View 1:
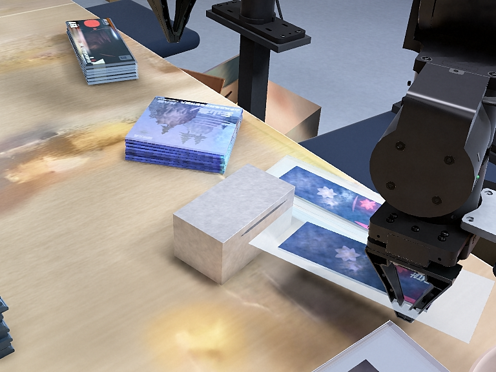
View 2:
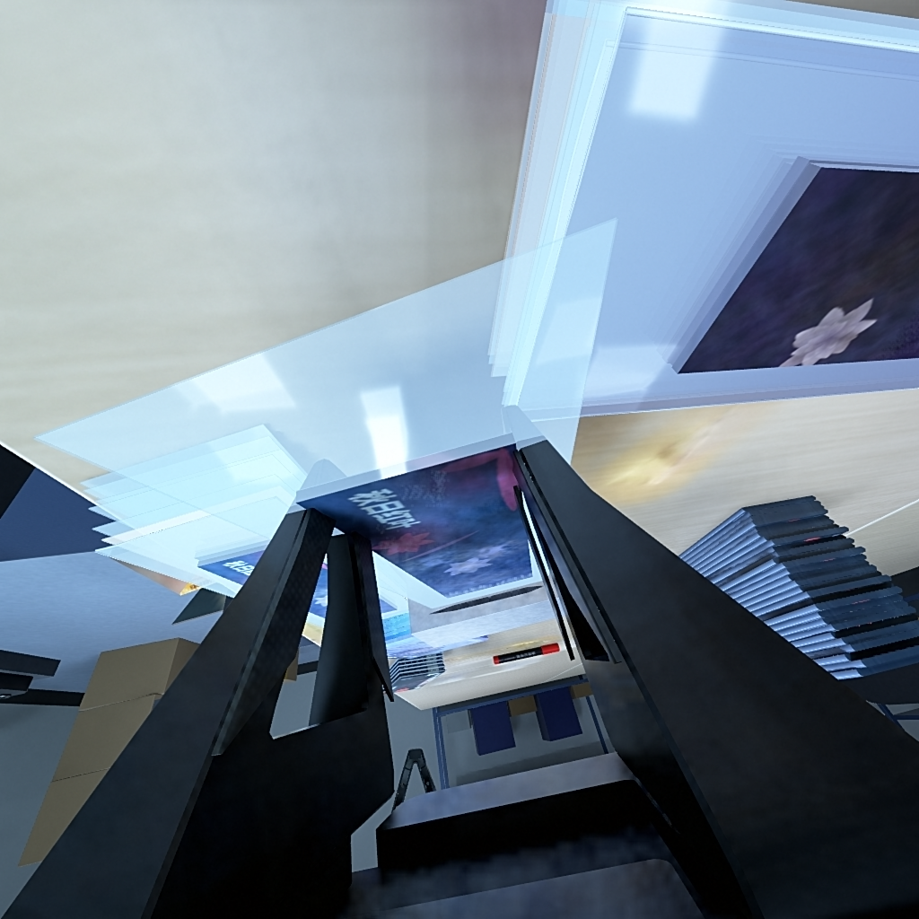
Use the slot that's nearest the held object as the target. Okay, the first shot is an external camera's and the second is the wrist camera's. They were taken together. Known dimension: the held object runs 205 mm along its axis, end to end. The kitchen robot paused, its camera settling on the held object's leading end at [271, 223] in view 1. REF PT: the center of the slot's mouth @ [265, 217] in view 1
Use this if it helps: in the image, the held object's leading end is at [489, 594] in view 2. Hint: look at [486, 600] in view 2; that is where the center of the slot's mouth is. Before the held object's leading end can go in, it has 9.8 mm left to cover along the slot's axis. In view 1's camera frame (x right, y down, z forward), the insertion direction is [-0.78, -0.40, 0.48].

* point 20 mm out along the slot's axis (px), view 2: [482, 591]
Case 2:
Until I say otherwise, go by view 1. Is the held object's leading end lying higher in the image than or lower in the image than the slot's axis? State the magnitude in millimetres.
2.8 mm lower
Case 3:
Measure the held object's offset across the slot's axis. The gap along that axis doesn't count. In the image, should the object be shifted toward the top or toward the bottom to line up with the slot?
Toward the top
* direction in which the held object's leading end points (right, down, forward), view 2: [0.19, 0.49, 0.85]
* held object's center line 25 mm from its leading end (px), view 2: [484, 587]
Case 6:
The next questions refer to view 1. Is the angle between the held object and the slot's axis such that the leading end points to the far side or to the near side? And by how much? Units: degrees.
3 deg to the far side
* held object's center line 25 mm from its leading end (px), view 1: [292, 232]
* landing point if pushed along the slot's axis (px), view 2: [491, 597]
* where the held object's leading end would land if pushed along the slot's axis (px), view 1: [263, 219]
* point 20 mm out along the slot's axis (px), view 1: [281, 225]
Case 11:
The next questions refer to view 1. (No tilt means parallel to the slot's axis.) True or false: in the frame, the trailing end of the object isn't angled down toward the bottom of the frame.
True
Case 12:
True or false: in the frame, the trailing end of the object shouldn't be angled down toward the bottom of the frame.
False
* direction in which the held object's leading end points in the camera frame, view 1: [-0.80, -0.31, 0.51]
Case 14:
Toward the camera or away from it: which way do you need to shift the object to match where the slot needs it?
Away
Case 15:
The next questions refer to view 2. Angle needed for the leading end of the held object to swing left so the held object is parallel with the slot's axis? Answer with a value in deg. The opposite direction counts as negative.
1
